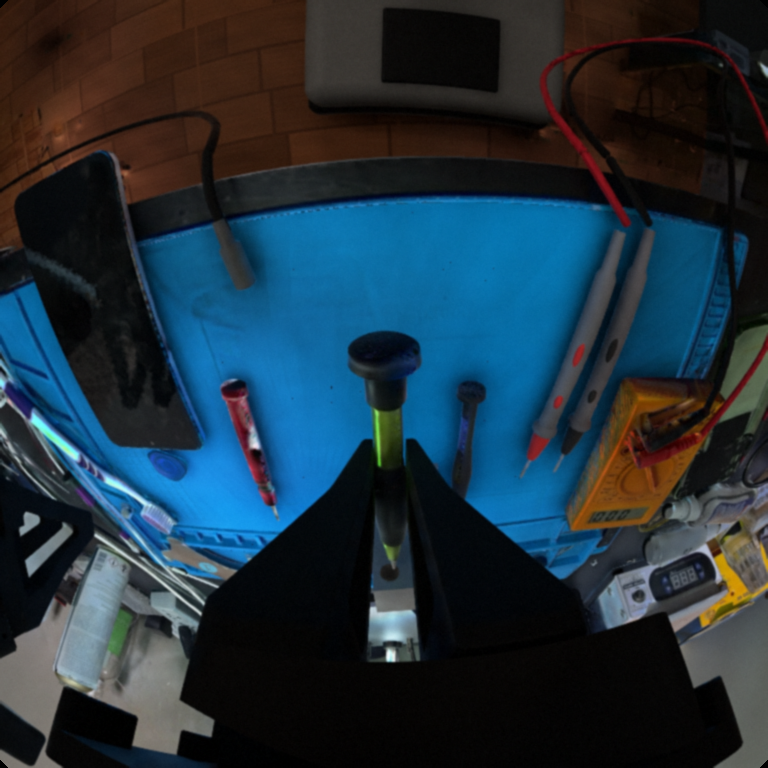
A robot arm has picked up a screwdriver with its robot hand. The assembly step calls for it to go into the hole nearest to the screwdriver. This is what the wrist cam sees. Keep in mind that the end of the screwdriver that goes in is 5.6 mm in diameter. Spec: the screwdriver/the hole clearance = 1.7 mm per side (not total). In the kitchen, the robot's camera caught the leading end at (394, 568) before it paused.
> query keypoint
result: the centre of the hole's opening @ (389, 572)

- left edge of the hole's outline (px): (379, 573)
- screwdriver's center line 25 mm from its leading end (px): (392, 540)
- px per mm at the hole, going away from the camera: 1.9
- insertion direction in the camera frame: [0.05, 0.81, 0.58]
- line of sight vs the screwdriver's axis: 26.6 degrees
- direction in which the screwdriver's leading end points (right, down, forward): [0.04, 0.82, 0.57]
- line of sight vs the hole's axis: 25.1 degrees
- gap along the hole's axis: 3.2 mm
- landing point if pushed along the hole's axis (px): (394, 571)

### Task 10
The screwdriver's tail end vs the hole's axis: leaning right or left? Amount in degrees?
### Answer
0.2 degrees right

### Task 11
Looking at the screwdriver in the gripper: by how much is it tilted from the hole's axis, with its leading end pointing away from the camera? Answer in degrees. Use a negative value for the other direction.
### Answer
-0.9

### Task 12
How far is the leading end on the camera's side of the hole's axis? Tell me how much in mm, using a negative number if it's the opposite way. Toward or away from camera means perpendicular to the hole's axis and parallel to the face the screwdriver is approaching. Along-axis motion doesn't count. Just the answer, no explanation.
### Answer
-0.4
